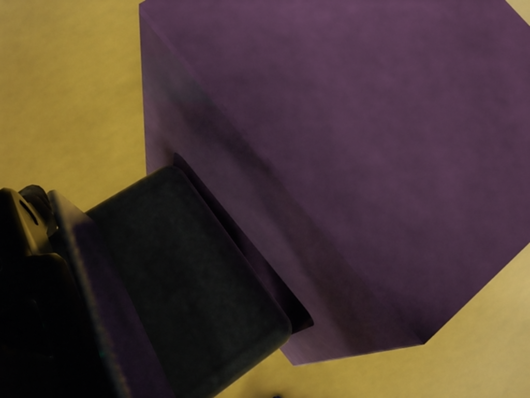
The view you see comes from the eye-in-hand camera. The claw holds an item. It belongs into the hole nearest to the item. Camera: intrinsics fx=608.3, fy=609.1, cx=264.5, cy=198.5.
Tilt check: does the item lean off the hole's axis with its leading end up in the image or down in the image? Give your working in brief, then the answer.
Leading end at [231, 254]
20 mm back along its center line: [163, 300]
If it were straight, that would be at [166, 305]
The difference has a component of 5.6 px up in the image
At about 4.16 px/mm, that's 5.6 / 4.16 = 1.3 mm
Its back end leans asin(1.3 / 20) = 4° that way, so its leading end points down in the image
Answer: Down

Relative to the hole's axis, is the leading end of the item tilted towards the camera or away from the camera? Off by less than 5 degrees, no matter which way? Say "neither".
neither

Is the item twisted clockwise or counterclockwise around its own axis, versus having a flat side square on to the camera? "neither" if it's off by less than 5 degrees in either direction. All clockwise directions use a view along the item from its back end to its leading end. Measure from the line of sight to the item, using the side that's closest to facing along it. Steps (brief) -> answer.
Across its leading end, its midline runs from [178, 179] to [287, 334]
Square to the camera, that would run from [178, 176] to [284, 334]
So it's rolled about 7° counterclockwise
Answer: Counterclockwise

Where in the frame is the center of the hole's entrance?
[235, 249]

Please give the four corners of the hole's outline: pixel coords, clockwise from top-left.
[174, 147], [318, 323], [287, 336], [171, 191]

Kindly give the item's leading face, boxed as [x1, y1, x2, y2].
[177, 158, 299, 339]

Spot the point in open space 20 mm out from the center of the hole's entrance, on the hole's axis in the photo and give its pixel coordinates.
[171, 299]

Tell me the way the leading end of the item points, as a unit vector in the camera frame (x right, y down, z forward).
[0.80, -0.53, 0.29]

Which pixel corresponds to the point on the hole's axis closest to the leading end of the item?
[230, 253]

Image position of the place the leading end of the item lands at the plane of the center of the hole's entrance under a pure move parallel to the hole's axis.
[236, 250]
